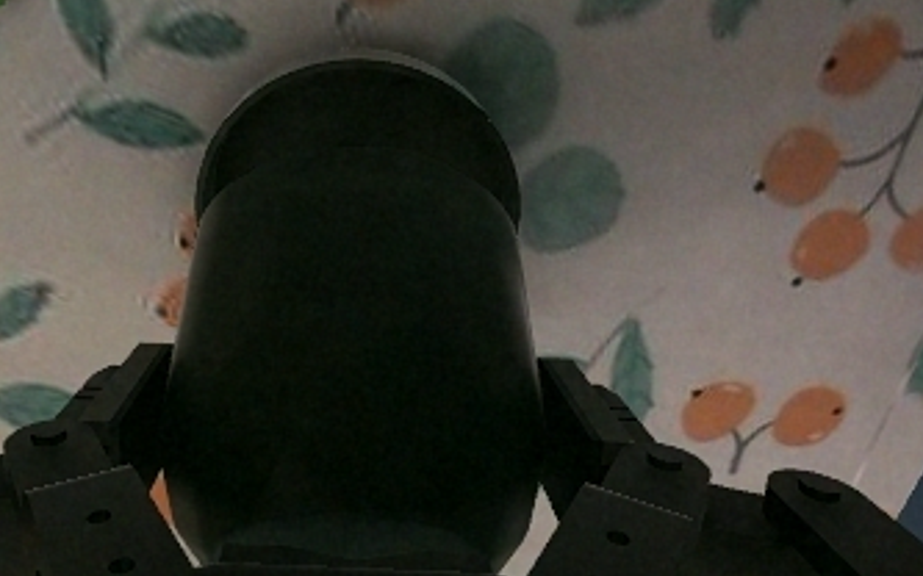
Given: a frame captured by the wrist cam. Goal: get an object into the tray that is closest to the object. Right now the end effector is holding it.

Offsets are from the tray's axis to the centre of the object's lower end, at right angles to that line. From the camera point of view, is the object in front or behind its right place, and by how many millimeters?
Behind, 4 mm
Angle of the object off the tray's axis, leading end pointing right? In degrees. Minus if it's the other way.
0
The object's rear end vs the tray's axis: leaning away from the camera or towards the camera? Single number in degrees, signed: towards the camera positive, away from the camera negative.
-16
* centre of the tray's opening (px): [356, 219]
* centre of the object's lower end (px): [355, 273]
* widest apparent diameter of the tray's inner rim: 311 px
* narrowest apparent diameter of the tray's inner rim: 271 px
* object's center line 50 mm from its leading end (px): [351, 474]
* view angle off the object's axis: 47°
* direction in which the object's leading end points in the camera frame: [0.03, -0.67, 0.75]
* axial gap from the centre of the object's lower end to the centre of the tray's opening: 19 mm
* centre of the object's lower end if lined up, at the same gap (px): [356, 257]
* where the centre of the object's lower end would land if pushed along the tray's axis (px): [356, 234]
